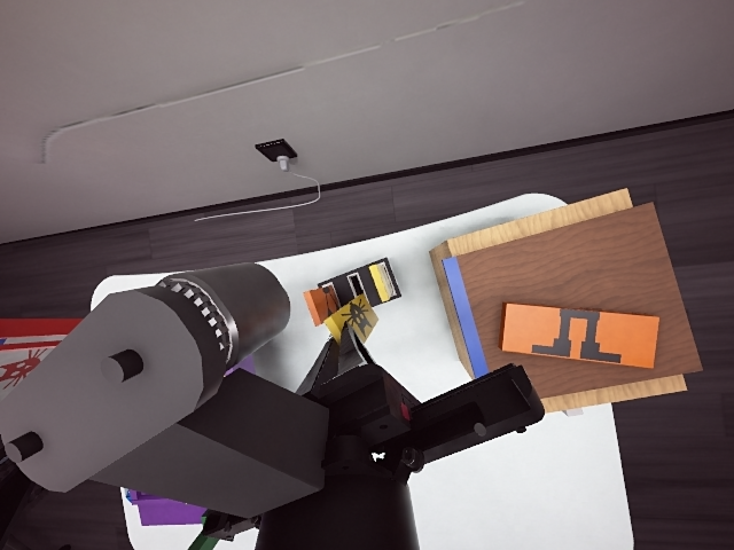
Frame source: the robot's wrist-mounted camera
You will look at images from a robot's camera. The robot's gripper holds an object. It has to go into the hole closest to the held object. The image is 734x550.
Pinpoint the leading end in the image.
(368, 307)
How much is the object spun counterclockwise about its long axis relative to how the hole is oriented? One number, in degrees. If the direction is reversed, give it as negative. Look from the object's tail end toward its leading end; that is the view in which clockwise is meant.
11
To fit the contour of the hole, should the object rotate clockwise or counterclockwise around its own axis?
Clockwise
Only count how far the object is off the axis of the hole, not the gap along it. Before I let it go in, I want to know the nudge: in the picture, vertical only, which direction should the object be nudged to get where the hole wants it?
Up
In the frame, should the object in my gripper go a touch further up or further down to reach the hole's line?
up
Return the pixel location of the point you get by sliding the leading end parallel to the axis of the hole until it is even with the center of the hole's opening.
(371, 304)
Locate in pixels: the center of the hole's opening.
(358, 290)
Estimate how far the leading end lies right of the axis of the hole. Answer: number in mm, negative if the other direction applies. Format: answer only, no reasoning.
15.5
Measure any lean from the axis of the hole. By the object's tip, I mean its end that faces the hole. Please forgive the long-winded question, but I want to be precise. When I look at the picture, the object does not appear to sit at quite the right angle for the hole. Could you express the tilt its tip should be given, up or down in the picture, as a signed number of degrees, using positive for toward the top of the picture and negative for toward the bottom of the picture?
-4°
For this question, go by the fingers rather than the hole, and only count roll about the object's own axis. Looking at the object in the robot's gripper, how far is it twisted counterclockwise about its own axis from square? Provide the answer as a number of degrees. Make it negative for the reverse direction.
0
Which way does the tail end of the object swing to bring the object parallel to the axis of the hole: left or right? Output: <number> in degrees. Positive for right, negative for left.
5
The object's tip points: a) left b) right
b
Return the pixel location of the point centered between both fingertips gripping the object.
(345, 329)
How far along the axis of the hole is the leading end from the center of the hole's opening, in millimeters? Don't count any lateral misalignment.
Can't tell exactly when looking along the axis: about 14 to 43 mm. A look from the side would settle it.
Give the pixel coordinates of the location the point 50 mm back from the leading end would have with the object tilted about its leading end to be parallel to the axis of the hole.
(360, 317)
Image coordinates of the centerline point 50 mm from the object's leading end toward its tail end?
(355, 321)
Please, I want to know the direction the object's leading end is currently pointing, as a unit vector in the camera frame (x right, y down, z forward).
[0.23, -0.10, 0.97]
